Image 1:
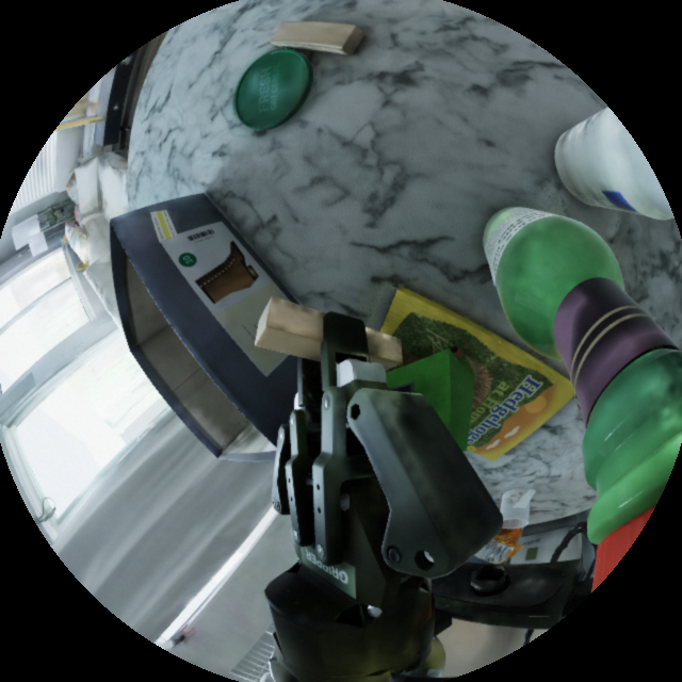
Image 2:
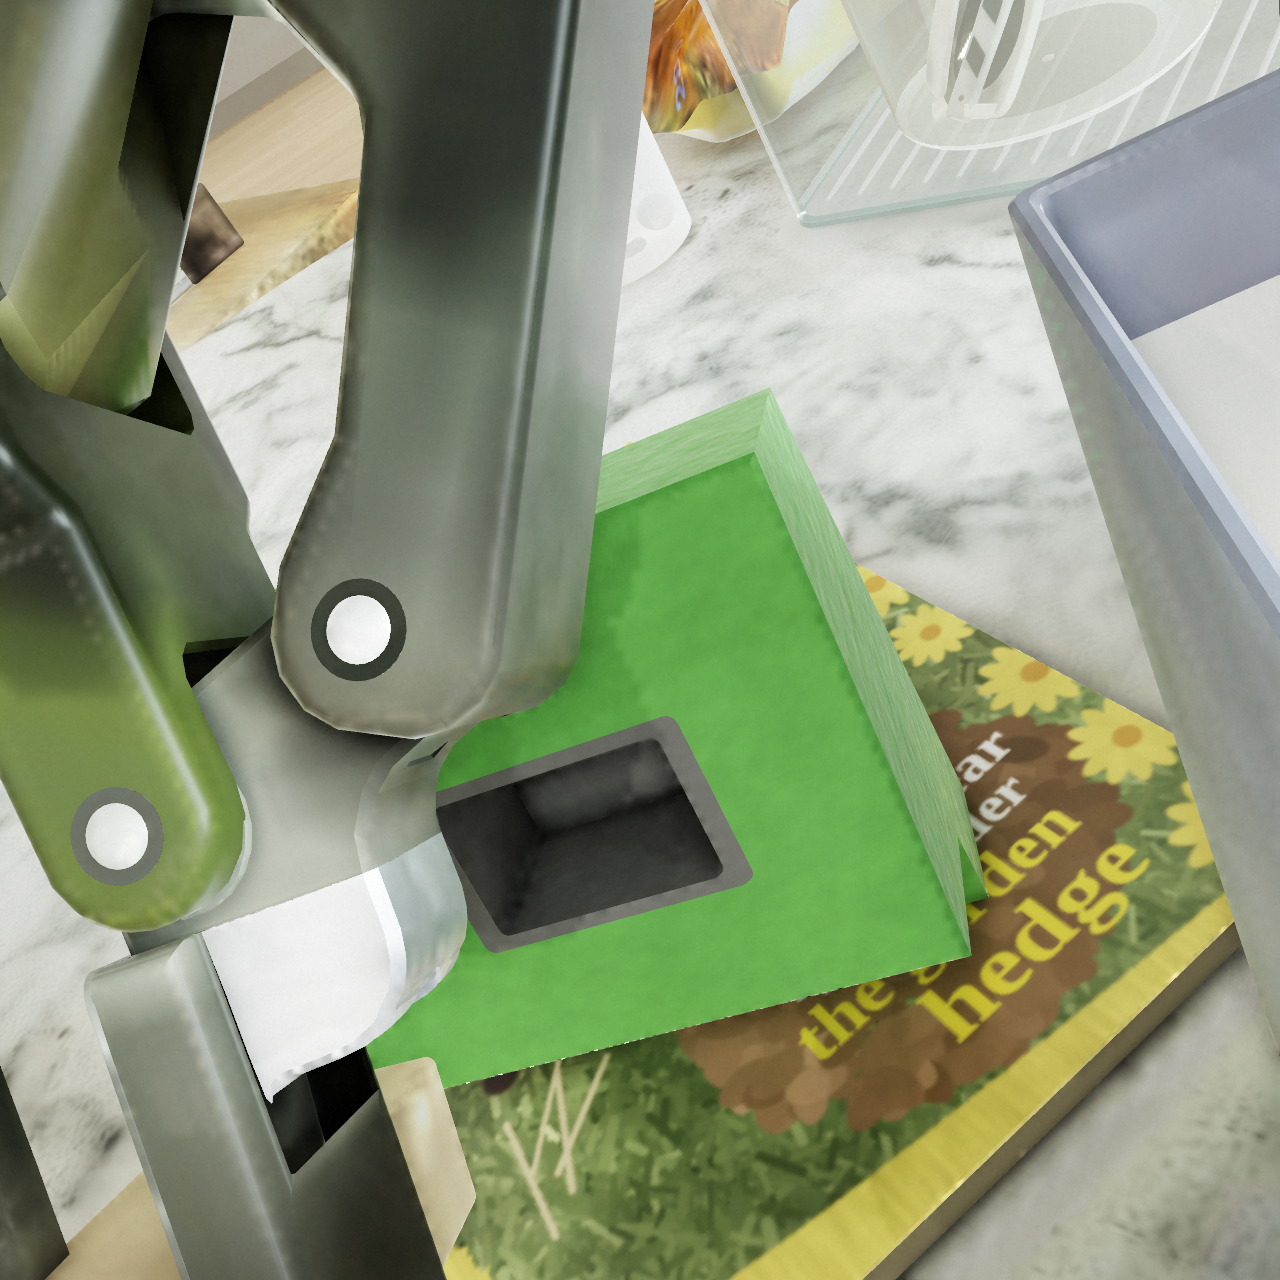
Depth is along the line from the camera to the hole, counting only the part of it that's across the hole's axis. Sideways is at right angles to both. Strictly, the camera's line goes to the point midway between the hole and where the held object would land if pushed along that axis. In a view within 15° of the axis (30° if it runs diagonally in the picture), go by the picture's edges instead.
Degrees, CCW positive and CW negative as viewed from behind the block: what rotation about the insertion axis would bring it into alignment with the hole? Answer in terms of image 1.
6.1°

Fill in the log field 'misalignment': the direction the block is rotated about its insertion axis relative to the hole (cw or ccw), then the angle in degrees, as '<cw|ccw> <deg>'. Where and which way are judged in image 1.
cw 6.1

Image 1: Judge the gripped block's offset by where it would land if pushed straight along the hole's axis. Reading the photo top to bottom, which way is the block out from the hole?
Toward the top

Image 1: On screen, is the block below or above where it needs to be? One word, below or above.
above

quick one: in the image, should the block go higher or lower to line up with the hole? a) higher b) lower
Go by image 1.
b

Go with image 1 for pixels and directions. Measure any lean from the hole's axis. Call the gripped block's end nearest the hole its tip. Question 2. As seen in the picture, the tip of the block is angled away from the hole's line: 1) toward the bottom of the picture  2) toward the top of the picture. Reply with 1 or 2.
2

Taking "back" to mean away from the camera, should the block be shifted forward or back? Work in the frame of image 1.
back

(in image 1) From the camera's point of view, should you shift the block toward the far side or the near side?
The far side

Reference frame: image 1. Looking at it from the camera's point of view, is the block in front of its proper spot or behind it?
front
